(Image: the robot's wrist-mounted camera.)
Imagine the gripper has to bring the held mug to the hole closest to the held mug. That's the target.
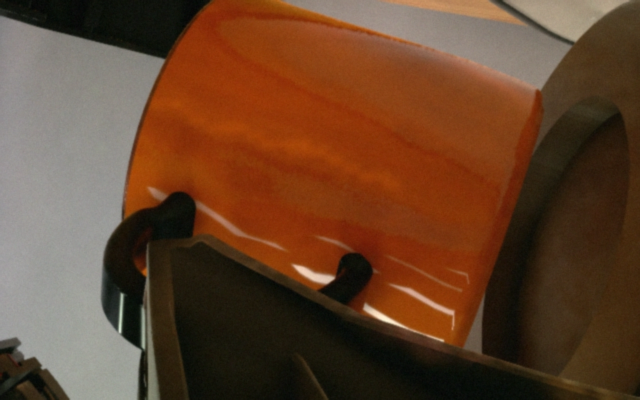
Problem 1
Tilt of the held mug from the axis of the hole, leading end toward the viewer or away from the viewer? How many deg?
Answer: 15° toward

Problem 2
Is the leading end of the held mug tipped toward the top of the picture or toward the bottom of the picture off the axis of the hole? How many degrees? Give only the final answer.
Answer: 2° down

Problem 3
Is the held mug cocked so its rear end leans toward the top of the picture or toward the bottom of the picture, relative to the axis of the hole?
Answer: Up

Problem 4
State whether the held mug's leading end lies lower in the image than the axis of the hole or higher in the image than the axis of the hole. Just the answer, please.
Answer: Lower

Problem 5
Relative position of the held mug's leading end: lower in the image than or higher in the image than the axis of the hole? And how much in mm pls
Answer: 1.6 mm lower

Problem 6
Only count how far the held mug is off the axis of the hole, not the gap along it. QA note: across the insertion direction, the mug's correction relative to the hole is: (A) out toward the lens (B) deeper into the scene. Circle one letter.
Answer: B

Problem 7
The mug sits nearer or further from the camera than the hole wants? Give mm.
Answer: Nearer, 4.7 mm.

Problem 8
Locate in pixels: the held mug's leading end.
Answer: [496, 240]

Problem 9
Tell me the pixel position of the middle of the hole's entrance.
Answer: [543, 248]

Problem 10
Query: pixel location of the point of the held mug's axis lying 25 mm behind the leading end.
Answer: [407, 210]

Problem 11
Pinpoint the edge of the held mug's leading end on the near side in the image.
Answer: [503, 241]

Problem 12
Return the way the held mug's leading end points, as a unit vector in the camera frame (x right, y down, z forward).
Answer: [0.92, 0.32, -0.20]

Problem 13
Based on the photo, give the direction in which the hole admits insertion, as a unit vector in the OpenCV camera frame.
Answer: [0.96, 0.29, 0.05]

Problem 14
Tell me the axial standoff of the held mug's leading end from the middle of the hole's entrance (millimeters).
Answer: 14.4

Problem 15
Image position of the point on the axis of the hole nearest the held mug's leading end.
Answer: [493, 233]

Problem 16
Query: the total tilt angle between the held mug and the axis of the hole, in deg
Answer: 15
